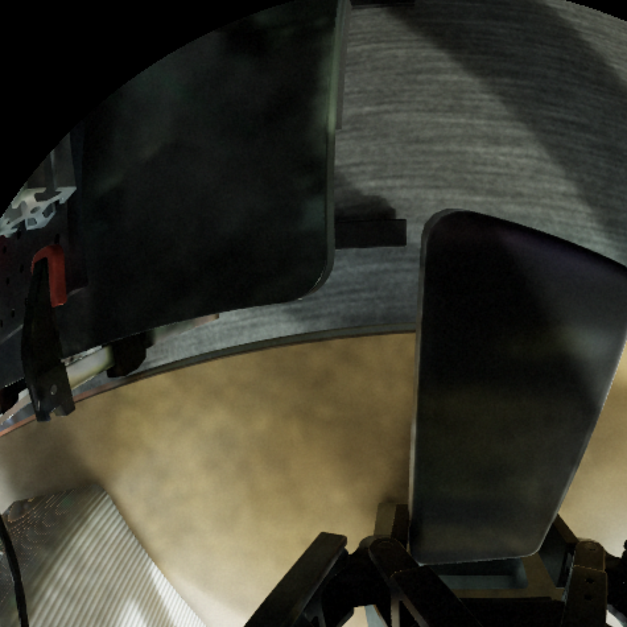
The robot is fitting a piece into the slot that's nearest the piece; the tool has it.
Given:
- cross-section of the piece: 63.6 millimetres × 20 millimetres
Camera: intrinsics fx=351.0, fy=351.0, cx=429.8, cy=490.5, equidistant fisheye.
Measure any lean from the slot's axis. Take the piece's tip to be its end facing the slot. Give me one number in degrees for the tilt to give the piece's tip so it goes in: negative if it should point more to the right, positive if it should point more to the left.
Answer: -2°
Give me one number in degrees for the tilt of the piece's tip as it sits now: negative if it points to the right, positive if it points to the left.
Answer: +2°
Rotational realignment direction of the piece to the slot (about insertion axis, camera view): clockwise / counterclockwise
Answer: clockwise
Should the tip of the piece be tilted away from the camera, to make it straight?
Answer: No
